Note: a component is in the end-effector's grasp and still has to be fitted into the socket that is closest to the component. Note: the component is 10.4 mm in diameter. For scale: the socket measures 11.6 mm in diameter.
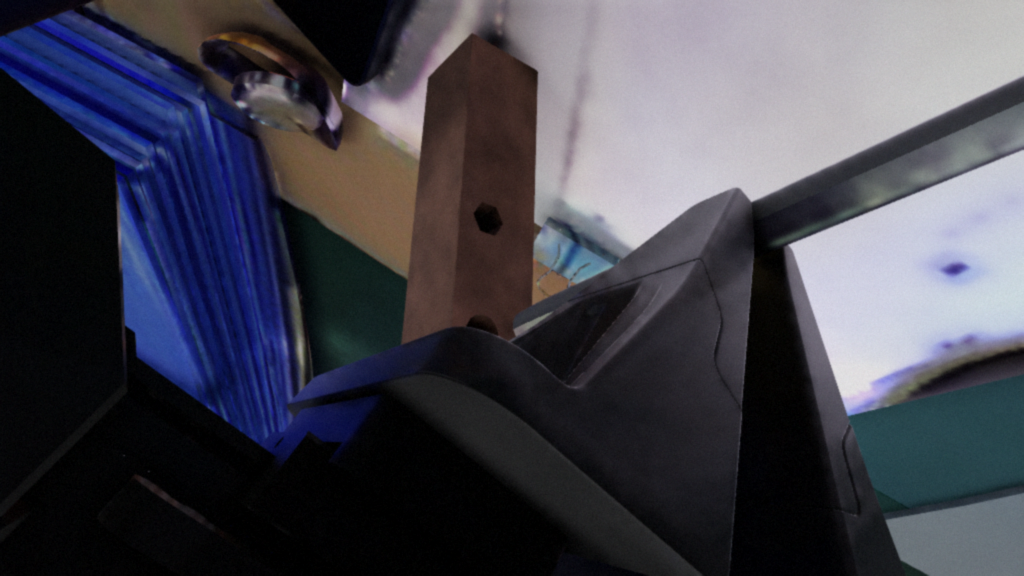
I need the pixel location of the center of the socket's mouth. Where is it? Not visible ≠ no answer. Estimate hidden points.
(482, 333)
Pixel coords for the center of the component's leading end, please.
(524, 329)
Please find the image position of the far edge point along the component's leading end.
(537, 325)
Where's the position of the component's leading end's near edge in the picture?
(511, 333)
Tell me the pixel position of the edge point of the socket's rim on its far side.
(497, 329)
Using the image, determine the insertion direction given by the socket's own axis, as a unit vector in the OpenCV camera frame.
[-0.61, 0.24, 0.75]
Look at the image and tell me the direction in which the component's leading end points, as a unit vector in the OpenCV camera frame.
[-0.58, 0.31, 0.75]
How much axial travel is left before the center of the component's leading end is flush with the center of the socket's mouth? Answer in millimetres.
18 mm
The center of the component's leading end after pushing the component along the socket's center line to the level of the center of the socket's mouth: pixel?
(486, 340)
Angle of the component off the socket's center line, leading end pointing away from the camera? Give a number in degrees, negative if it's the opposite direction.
1
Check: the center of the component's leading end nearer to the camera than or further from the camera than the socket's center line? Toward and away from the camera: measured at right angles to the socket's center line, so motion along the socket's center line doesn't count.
further
